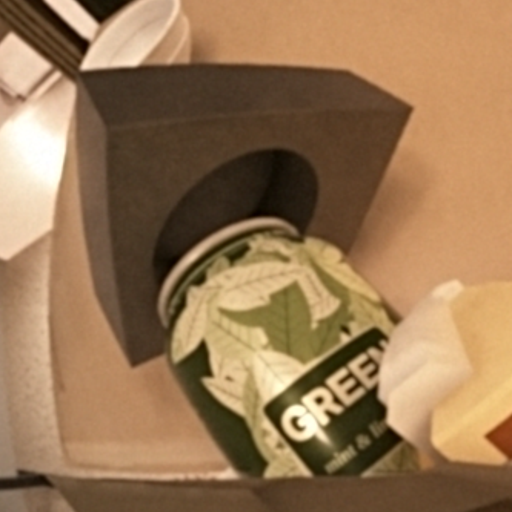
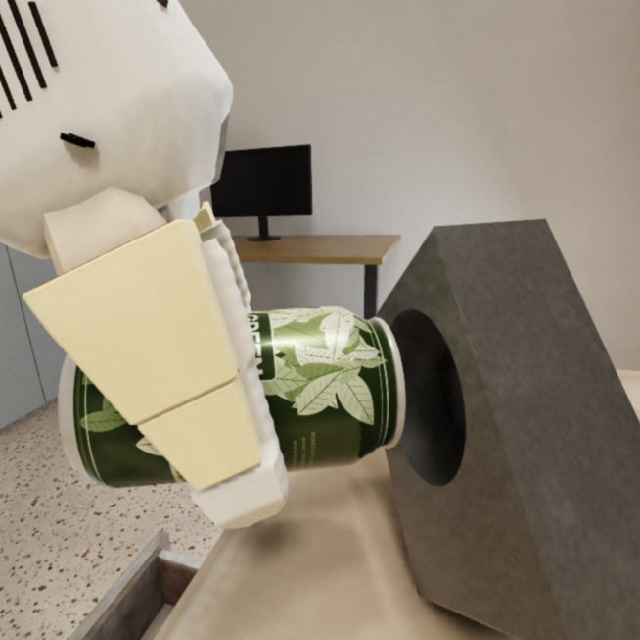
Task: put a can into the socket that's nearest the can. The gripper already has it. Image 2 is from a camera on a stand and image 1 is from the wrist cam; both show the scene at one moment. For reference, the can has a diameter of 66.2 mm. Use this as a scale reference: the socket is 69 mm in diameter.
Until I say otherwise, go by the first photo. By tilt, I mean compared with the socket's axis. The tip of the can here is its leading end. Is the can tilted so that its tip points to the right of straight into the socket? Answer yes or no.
yes
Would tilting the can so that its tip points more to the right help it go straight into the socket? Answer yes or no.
no
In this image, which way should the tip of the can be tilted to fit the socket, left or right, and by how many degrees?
Left, 3 degrees
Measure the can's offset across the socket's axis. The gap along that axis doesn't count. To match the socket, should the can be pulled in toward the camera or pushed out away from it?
Pulled in
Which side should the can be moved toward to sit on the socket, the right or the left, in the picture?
right
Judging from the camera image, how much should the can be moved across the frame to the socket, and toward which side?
12.9 mm toward the right
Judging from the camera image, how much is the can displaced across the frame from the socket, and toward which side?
12.9 mm toward the left
